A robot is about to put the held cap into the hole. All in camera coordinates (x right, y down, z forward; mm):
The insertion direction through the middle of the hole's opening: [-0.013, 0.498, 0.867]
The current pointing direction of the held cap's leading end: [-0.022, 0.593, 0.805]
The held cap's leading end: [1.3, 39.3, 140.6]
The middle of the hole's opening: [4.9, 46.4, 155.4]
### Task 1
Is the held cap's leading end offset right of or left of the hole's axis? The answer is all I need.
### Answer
Left
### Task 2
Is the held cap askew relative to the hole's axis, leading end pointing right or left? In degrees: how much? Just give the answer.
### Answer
Left, 1 degree
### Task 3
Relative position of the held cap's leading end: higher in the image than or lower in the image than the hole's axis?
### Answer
Lower
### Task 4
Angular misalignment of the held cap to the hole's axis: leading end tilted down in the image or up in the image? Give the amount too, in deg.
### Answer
Down, 6 degrees
